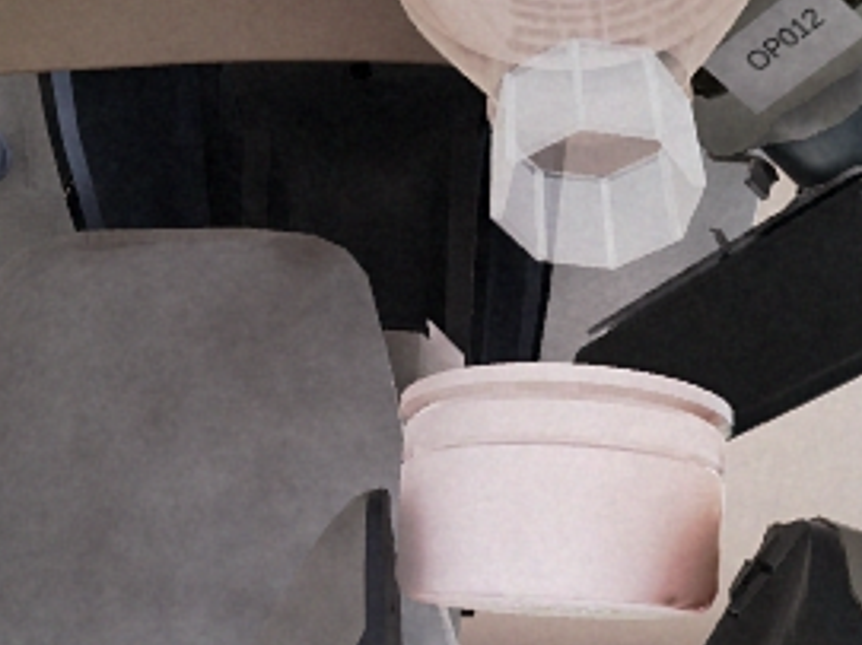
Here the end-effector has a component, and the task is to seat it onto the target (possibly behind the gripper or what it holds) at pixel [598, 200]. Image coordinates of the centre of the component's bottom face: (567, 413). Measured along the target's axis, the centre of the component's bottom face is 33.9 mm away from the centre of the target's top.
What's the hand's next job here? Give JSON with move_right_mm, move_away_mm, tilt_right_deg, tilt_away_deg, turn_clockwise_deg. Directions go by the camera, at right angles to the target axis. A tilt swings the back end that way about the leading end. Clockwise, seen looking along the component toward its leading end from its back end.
{"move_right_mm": 5.1, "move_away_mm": 4.9, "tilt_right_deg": 6, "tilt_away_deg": -16, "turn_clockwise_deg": 0}
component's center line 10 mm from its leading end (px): (561, 511)
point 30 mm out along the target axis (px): (615, 403)
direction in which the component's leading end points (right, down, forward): [0.05, -0.96, 0.28]
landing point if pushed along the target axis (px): (555, 175)
